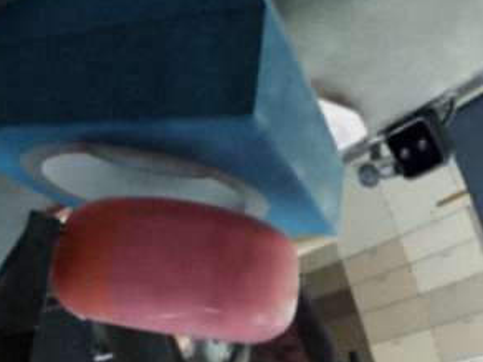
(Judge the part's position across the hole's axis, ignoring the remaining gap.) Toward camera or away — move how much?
30.8 mm away from the camera.
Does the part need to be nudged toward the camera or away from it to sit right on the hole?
Away from it
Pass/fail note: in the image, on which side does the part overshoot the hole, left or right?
Right
